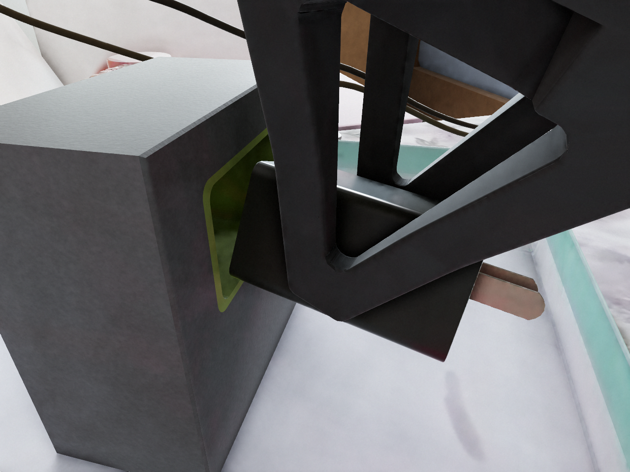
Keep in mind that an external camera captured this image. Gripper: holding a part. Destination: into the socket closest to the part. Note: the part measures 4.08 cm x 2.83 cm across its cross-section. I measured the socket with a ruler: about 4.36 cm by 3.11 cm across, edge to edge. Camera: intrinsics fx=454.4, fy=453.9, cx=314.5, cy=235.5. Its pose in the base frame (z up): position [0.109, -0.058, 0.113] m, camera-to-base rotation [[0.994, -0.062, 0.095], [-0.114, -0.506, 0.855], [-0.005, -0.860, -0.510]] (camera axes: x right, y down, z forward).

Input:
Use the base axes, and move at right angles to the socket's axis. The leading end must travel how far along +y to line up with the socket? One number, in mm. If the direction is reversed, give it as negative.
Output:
-0.4
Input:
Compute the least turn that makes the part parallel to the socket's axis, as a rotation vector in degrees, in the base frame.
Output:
[-3, -7, 10]
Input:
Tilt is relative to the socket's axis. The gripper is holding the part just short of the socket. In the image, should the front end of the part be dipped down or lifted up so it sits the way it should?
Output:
down
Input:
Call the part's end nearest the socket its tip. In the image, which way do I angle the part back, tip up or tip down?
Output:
Tip down
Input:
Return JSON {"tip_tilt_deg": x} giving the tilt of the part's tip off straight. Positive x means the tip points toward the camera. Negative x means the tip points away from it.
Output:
{"tip_tilt_deg": -5}
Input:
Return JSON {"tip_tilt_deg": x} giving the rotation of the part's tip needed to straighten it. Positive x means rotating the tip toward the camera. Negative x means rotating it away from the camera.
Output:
{"tip_tilt_deg": 5}
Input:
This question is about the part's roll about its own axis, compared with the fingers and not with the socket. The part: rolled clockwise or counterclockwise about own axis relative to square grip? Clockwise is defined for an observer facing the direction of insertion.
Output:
clockwise
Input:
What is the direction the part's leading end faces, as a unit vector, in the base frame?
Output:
[-0.85, 0.51, 0.14]
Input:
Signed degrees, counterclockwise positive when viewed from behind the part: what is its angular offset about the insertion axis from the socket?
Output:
-20
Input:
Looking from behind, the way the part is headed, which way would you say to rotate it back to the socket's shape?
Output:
Counterclockwise.
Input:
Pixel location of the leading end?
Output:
(276, 212)
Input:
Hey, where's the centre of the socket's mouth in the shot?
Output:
(250, 209)
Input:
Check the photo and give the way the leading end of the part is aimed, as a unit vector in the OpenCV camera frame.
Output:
[-0.90, -0.32, 0.28]
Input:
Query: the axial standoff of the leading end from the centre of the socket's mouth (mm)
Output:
7.1 mm
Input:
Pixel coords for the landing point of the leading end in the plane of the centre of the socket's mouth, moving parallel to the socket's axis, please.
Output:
(251, 209)
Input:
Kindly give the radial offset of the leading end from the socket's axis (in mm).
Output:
0.6 mm
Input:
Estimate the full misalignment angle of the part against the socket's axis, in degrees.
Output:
13°
